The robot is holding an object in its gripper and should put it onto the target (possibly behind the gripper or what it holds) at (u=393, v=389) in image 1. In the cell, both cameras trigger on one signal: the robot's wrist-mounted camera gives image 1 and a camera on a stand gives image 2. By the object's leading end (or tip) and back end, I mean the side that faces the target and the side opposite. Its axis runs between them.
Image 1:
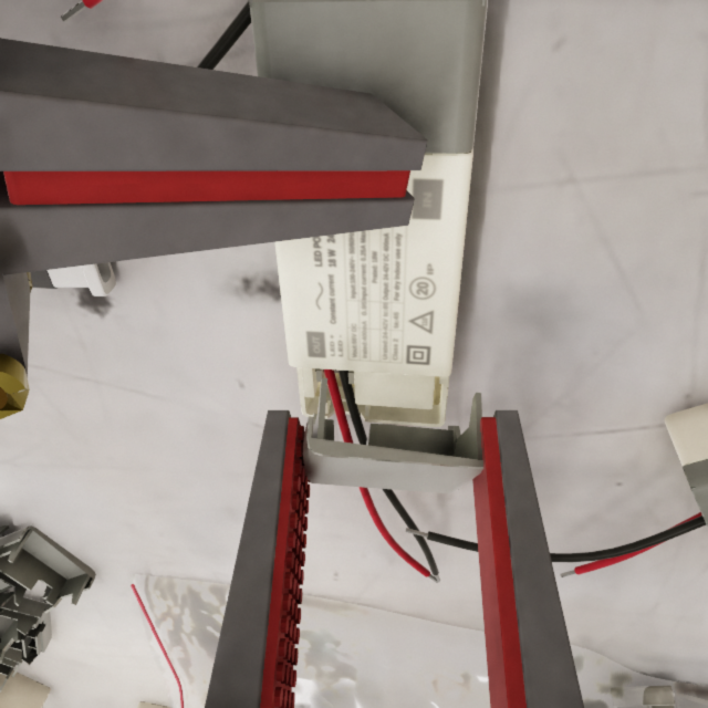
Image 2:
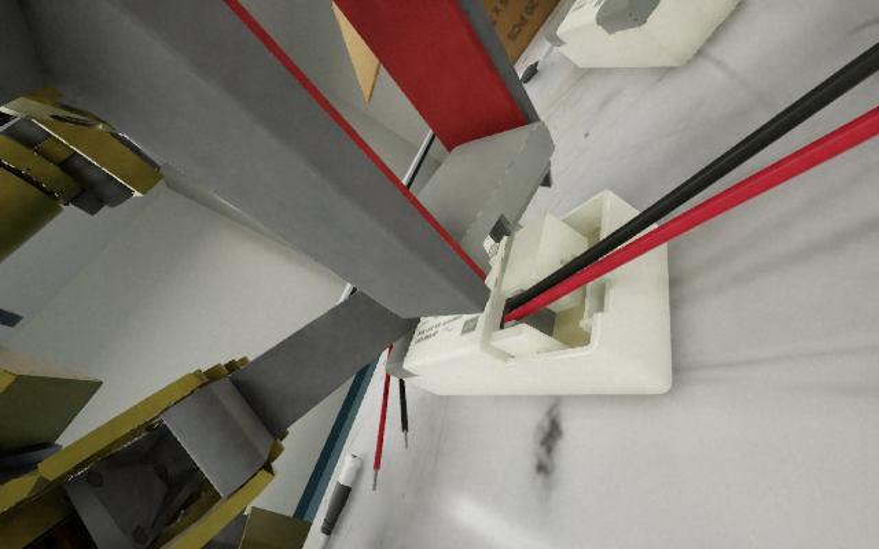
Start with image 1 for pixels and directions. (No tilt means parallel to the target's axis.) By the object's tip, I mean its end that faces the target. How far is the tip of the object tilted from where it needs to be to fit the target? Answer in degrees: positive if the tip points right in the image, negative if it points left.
-6°
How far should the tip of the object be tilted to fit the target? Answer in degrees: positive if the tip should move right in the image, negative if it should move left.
+6°
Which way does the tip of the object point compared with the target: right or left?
Left
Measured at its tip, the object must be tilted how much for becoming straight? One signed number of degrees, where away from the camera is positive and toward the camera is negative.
+27°
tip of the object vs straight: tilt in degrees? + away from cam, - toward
-27°
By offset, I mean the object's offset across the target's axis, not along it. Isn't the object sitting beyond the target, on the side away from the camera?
No
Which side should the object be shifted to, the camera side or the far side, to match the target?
The far side, 3 mm.
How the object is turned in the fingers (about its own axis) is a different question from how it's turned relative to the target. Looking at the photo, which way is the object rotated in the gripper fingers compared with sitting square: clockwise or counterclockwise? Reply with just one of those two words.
clockwise
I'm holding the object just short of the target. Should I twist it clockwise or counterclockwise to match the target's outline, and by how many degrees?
Counterclockwise, 12 degrees.
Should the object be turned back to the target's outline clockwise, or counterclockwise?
counterclockwise
